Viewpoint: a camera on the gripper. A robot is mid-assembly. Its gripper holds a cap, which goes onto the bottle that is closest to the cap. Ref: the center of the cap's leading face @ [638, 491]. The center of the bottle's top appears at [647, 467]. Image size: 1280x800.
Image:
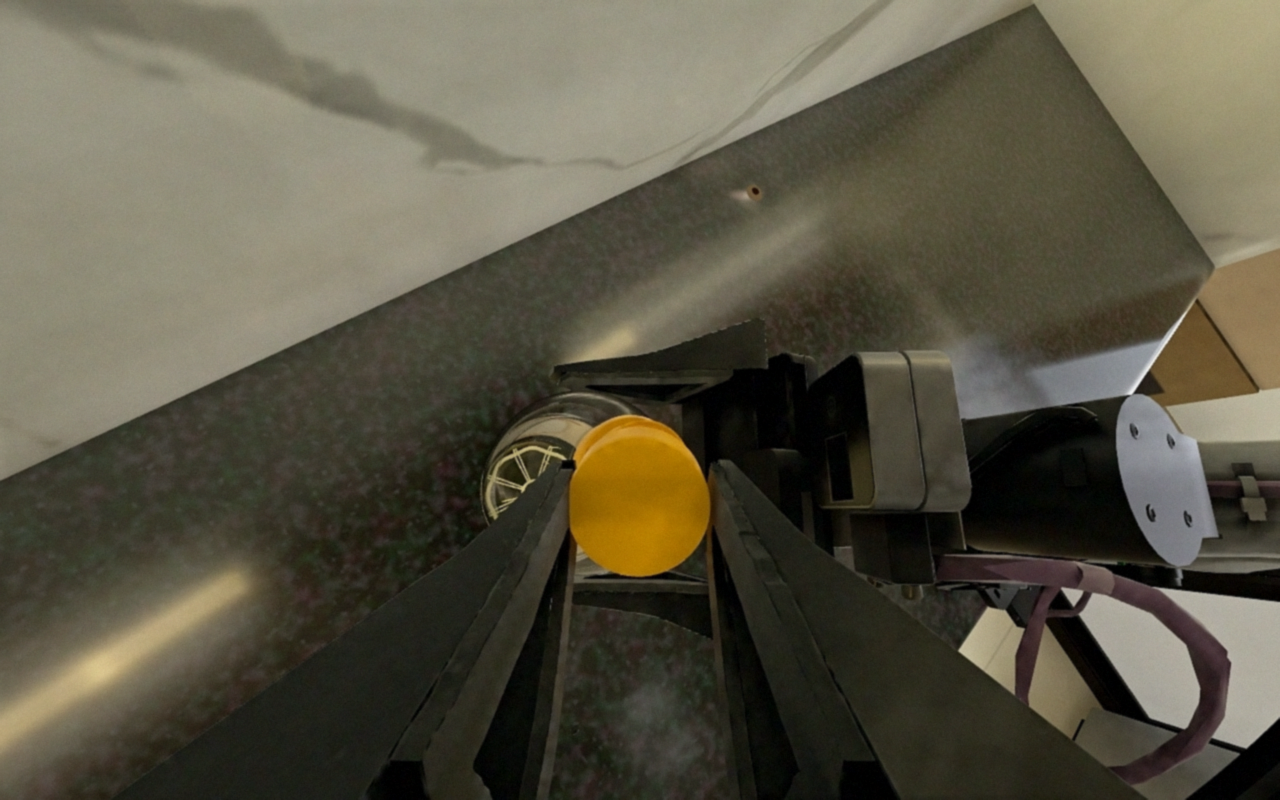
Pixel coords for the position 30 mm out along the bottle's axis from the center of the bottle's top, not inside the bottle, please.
[699, 455]
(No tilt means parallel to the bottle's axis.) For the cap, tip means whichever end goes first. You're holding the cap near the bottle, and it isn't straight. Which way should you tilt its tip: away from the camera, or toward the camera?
toward
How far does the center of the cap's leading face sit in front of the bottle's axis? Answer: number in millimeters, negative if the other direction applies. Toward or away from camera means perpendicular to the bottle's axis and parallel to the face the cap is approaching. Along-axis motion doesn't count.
+7.5
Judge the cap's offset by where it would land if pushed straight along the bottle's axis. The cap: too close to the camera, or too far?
Too close
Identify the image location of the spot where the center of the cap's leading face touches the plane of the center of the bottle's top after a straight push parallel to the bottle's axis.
[623, 492]
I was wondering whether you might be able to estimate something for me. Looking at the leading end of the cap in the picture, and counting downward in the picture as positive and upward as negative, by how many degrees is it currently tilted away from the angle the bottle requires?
-13°
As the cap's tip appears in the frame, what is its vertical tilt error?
Tip tilted up
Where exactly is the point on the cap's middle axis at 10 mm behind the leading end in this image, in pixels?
[638, 504]
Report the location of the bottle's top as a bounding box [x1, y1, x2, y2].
[599, 419, 692, 517]
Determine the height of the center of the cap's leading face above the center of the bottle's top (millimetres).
12.3
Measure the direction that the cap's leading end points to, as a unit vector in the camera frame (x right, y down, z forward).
[0.01, -0.07, 1.00]
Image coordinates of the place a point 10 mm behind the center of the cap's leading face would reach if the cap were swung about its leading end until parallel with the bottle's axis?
[654, 489]
